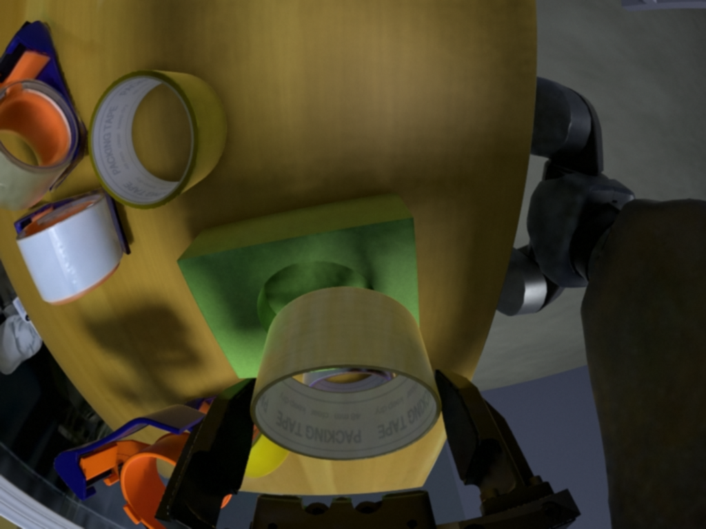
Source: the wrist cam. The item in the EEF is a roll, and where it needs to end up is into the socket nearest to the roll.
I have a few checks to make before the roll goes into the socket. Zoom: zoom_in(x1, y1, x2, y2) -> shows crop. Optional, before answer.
zoom_in(110, 180, 450, 520)
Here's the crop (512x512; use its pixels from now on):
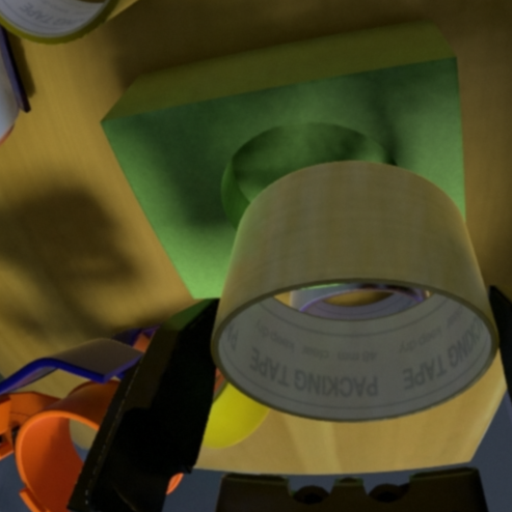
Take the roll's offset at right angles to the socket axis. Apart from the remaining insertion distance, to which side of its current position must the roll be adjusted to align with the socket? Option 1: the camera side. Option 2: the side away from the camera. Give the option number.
2
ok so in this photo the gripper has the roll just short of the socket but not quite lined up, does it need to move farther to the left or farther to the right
farther to the left
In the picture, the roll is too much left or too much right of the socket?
Too much right
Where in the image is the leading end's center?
[352, 255]
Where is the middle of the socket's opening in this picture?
[313, 203]
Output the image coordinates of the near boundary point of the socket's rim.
[311, 121]
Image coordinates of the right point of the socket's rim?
[405, 203]
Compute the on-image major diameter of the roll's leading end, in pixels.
231 px
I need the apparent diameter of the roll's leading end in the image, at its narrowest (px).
162 px
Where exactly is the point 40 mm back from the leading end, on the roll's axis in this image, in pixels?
[355, 354]
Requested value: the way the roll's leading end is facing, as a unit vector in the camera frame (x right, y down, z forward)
[-0.04, -0.50, 0.87]
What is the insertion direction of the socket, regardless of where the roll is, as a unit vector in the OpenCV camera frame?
[-0.06, -0.50, 0.86]
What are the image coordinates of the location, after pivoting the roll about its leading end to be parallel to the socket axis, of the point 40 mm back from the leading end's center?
[357, 354]
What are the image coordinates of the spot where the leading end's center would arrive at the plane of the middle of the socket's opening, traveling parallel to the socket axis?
[348, 178]
